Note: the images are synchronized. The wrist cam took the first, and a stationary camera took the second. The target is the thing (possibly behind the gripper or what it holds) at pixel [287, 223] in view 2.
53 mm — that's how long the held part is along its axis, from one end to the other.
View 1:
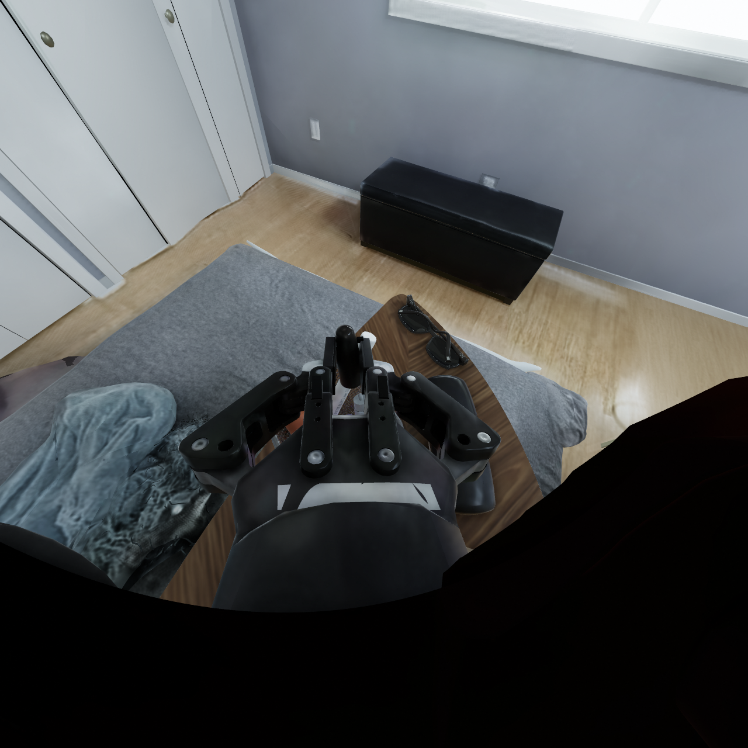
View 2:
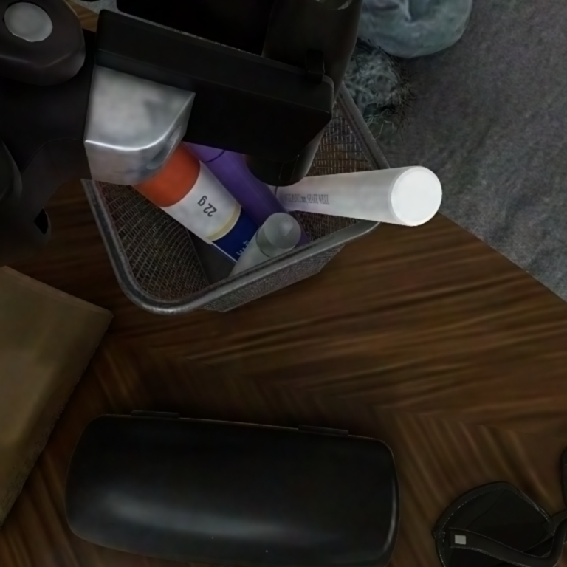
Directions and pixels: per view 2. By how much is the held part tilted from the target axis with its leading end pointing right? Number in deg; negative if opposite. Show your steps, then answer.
Leading end at (277, 156)
30 mm back along its center line: (300, 74)
If it were straight, that would be at (271, 74)
The difference has a component of 29.4 px right
At about 5.02 px/mm, that's 29.4 / 5.02 = 5.9 mm
Its rear end leans asin(5.9 / 30) = 11° that way, so its leading end points left
So: -11
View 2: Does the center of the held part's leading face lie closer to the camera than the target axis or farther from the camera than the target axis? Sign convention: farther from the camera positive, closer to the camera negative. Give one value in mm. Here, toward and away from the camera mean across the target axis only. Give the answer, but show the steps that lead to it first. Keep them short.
View 2: leading end at (277, 156), target at (287, 223)
View 1: leading end at (351, 379), target at (360, 394)
Let g be the gap along the axis, d the offset away from view 2's camera, and s the offset to the right in view 2
s ≈ -1.4 mm
In view 2 it looks 18.2 mm out along the axis: 0.37 g + 0.93 d + 0.01 s = 18.2
In view 1 it looks 12.4 mm out along the axis: 0.43 g - 0.08 d + 0.9 s = 12.4
Solving: g = 33.0 mm, d = 6.5 mm
So: 6.5
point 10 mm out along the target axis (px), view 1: (359, 389)
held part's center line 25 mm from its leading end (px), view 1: (348, 357)
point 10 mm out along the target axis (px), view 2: (286, 211)
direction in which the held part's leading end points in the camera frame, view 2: [-0.17, 0.24, 0.96]
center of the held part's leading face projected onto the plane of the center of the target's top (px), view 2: (281, 206)
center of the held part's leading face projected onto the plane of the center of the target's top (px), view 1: (353, 396)
